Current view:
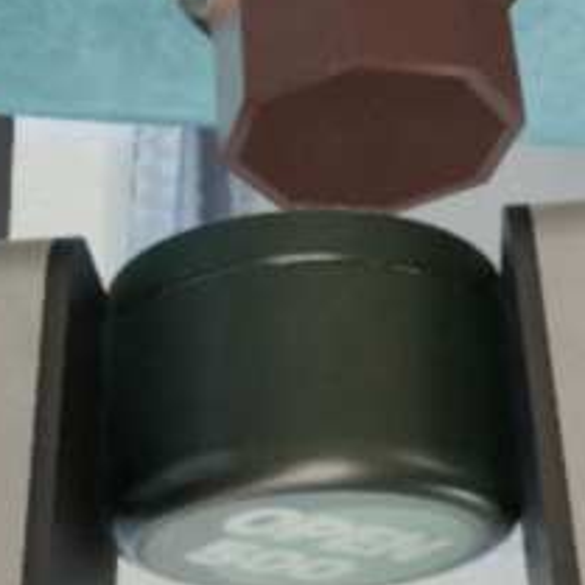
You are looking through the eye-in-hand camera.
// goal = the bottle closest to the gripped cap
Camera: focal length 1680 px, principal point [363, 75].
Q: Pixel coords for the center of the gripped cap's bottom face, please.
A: [304, 296]
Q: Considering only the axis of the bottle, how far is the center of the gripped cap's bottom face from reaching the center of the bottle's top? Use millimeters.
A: 13.0 mm
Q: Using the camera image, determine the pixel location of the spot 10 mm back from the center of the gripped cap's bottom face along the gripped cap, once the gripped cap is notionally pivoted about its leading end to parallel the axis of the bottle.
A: [312, 421]
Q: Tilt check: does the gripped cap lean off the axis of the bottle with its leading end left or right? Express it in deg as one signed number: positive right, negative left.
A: 1.4
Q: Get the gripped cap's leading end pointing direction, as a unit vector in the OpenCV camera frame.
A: [-0.05, -0.85, 0.52]
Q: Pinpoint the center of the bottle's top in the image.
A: [371, 143]
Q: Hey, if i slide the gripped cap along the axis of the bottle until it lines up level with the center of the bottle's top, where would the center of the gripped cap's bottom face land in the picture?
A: [295, 150]
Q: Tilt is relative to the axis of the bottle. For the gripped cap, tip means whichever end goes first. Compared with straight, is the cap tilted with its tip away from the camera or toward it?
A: It's tilted with its tip toward the camera.
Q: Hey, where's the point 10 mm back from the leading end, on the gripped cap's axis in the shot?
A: [309, 424]
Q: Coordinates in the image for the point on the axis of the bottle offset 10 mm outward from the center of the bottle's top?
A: [381, 254]
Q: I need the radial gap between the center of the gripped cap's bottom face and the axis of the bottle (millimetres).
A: 6.1
